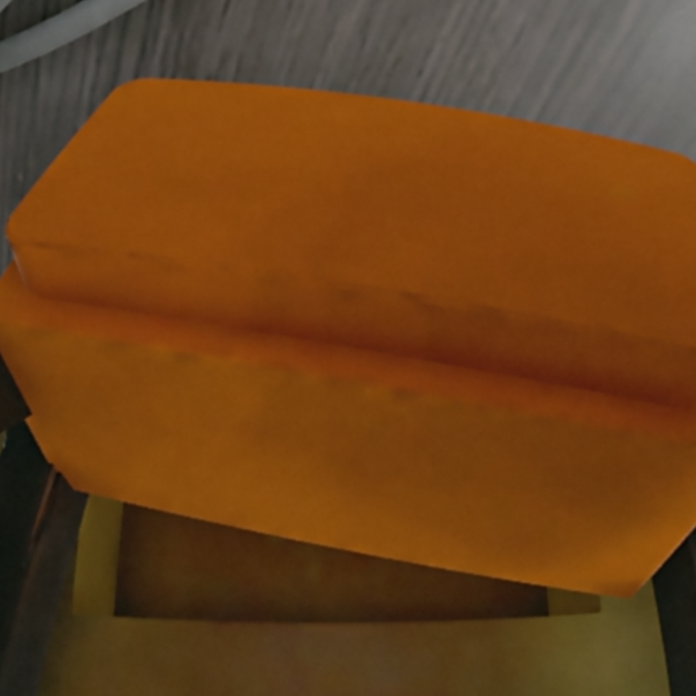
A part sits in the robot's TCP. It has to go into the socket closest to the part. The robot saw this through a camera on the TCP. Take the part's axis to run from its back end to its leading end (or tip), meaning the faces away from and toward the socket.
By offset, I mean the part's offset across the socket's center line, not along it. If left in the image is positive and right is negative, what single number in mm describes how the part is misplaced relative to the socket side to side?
-2 mm

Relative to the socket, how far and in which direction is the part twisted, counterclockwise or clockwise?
It's twisted 13° clockwise.

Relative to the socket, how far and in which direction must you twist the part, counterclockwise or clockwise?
Twist it 13° counterclockwise.

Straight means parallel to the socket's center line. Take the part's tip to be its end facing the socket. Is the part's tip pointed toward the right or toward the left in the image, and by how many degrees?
Toward the right, 3°

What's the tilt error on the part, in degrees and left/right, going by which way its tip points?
3° right

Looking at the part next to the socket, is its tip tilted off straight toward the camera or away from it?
Its tip is tilted off toward the camera.

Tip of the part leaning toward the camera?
Yes

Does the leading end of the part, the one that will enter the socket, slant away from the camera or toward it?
toward

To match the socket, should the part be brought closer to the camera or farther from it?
Closer

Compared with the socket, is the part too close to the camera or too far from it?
Too far

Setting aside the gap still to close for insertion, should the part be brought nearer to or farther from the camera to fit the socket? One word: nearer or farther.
nearer
